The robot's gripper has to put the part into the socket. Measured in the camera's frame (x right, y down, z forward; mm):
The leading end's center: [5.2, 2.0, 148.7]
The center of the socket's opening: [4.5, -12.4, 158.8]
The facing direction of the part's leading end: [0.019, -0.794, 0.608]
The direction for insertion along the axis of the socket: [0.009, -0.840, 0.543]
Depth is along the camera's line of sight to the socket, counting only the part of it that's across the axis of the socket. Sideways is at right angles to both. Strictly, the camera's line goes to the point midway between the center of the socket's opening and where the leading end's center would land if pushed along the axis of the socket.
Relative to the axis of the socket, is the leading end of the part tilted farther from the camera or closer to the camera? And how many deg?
farther, 5°
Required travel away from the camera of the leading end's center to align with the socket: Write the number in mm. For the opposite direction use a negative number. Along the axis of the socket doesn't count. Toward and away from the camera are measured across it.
+0.7
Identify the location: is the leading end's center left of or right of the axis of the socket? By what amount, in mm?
right, 0.8 mm
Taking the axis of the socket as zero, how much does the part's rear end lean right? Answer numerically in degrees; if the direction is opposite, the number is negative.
0
